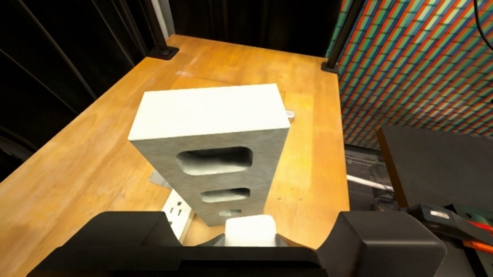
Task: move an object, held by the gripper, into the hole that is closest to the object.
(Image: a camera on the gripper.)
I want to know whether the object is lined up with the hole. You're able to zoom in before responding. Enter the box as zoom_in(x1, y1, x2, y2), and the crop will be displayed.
zoom_in(140, 97, 320, 277)
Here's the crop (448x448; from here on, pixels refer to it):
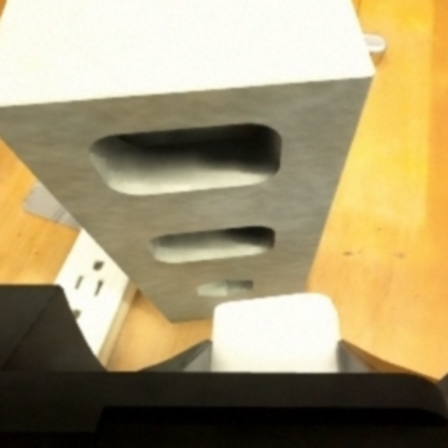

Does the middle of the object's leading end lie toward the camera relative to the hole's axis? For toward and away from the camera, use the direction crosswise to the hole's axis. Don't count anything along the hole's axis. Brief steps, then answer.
Leading end at (276, 312), hole at (213, 245)
Gap along the axis ≈ 25.1 mm
Pushed straight in, it lands at (268, 243)
Its miss has a component of 3.1 px away from the camera
Scale that way ≈ 0.86 px/mm
Offset = 3.1 / 0.86 = 3.6 mm
Answer: No

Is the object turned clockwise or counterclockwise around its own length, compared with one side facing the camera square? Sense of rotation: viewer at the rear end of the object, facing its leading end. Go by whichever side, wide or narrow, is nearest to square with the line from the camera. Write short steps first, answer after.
Across its leading end, its midline runs from (221, 318) to (334, 305)
Square to the camera, that would run from (217, 312) to (335, 312)
So it's rolled about 16° counterclockwise
Answer: Counterclockwise

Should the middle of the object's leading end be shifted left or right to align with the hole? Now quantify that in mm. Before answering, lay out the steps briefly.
Leading end at (276, 312), hole at (213, 245)
Gap along the axis ≈ 25.1 mm
Pushed straight in, it lands at (268, 243)
Its miss has a component of 54.9 px right
Scale that way ≈ 2.61 px/mm
Offset = 54.9 / 2.61 = 21.0 mm
Answer: 21.0 mm left

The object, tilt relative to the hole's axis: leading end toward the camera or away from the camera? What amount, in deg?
10° away

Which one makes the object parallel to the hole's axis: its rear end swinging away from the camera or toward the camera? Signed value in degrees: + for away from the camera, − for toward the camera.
+10

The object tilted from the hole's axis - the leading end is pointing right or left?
Right

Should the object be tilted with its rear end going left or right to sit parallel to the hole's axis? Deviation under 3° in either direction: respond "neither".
Right

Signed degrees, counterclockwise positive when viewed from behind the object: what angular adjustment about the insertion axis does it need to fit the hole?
-17

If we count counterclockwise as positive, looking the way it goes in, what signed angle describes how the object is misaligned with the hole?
17°
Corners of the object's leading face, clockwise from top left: (207, 304), (326, 290), (341, 320), (234, 331)
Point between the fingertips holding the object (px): (271, 350)
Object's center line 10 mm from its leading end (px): (276, 343)
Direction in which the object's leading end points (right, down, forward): [0.01, -0.69, 0.72]
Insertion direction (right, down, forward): [-0.11, -0.80, 0.59]
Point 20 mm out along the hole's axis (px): (215, 301)
